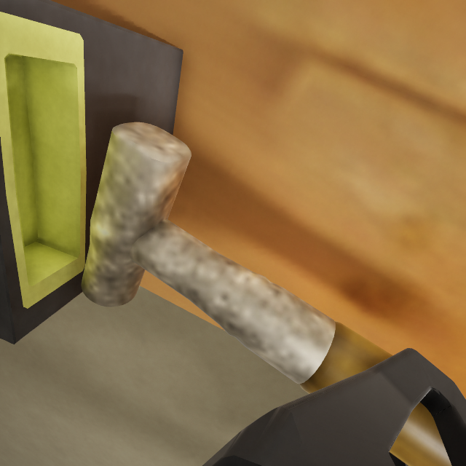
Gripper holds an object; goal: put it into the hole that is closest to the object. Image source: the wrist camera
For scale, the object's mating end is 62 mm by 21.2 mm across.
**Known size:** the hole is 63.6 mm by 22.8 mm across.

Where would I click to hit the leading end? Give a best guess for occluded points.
[103, 208]

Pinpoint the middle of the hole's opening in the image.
[51, 182]

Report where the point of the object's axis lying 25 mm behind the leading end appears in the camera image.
[164, 249]

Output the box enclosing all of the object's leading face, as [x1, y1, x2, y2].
[80, 120, 136, 272]

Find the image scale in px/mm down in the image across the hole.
3.4

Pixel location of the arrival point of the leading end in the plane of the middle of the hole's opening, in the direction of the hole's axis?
[79, 199]

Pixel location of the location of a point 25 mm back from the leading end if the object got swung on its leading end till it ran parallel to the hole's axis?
[171, 232]

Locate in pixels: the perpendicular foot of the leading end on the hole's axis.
[79, 191]

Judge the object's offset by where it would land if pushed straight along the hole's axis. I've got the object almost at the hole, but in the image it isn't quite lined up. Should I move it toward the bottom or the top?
top

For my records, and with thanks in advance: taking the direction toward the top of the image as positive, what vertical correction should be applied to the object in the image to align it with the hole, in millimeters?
+2.4 mm

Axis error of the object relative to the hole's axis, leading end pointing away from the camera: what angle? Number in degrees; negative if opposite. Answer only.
-3

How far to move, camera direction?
13.6 mm toward the camera.

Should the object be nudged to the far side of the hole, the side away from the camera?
No

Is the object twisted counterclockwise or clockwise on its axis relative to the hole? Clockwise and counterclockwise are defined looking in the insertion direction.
Counterclockwise

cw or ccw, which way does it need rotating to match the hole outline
cw

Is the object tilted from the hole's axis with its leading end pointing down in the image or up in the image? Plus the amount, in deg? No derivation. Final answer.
14 degrees up

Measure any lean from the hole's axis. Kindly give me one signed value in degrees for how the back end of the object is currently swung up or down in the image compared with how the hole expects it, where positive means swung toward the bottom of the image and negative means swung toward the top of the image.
+14°
